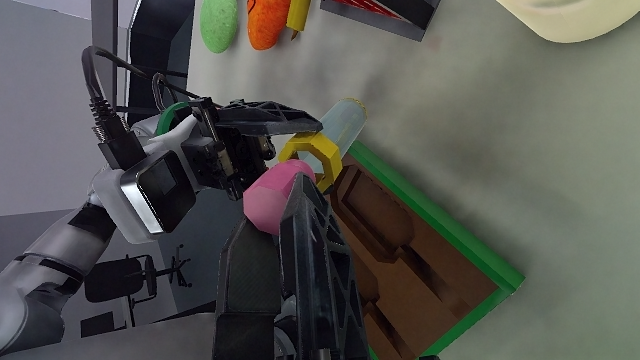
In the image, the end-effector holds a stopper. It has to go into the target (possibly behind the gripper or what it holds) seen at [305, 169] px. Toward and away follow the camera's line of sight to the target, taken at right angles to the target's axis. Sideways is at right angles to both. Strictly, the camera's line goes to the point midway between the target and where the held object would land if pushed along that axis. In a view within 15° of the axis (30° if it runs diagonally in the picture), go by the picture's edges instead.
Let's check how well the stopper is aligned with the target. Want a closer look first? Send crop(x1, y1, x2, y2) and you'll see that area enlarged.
crop(210, 150, 340, 280)
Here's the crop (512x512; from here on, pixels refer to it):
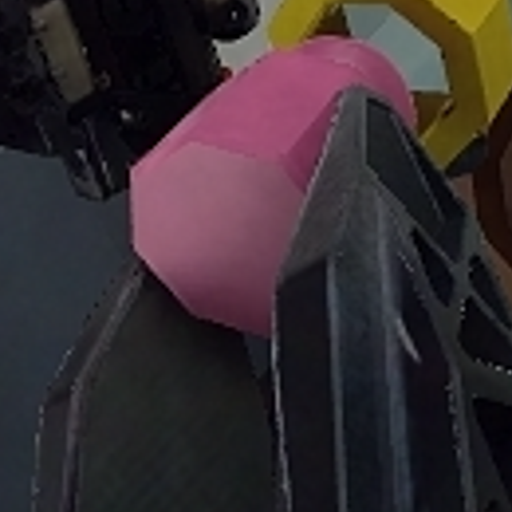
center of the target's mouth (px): (374, 74)
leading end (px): (351, 96)
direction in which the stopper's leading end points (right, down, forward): [0.29, -0.46, 0.84]
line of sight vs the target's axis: 43.8°
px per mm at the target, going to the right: 6.7
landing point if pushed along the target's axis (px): (372, 70)
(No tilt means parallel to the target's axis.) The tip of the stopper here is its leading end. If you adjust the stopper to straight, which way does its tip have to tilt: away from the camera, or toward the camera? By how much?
Toward the camera, 10.9 degrees
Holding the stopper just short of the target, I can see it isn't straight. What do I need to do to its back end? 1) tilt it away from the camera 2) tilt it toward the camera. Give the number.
1
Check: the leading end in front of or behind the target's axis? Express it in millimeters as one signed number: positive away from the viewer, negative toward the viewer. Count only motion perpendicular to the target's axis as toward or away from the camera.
-0.4
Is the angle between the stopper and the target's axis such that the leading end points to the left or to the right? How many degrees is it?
0.9° left
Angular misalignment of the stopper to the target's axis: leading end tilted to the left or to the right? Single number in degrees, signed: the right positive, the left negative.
-0.9
